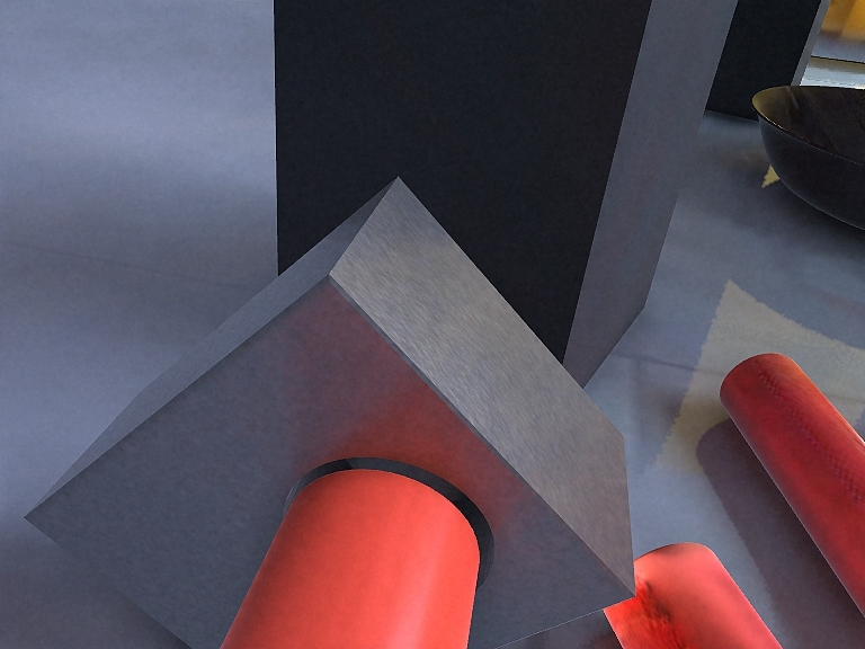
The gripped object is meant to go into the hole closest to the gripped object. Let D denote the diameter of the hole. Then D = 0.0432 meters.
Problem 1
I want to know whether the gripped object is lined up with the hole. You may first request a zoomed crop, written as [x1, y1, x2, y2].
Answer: [190, 269, 570, 649]
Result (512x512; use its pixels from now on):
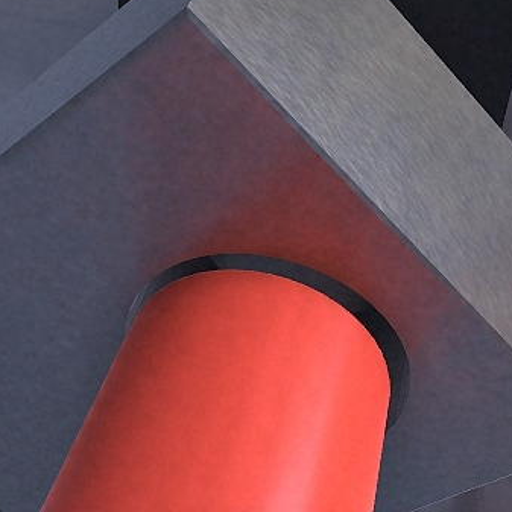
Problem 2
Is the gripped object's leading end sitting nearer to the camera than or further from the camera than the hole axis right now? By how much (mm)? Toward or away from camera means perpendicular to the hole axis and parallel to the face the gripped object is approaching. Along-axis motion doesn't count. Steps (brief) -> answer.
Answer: Leading end at (258, 368), hole at (265, 364)
Gap along the axis ≈ 3.3 mm
Pushed straight in, it lands at (264, 350)
Its miss has a component of 12.7 px nearer to the camera
Scale that way ≈ 4.63 px/mm
Offset = 12.7 / 4.63 = 2.7 mm
Answer: nearer, 2.7 mm
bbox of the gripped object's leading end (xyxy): [131, 265, 390, 458]
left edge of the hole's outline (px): (126, 319)
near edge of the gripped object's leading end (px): (288, 273)
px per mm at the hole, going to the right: 6.8
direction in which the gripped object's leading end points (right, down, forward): [0.18, -0.48, 0.86]
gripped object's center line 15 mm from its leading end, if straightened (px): (230, 456)
